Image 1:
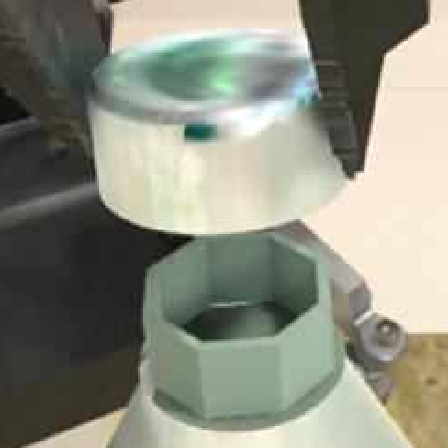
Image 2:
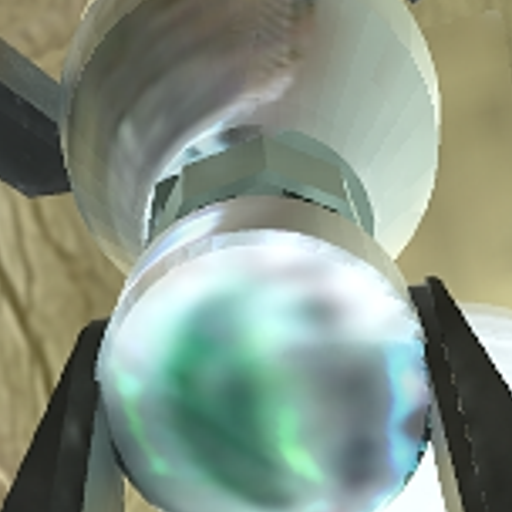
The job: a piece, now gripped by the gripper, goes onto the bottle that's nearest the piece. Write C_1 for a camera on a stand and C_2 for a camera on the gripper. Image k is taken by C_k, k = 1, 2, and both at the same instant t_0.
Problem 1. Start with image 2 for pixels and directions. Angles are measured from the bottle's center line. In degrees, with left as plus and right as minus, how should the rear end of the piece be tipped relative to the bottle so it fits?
-2°

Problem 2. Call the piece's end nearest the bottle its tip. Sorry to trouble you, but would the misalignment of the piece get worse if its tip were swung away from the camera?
Yes
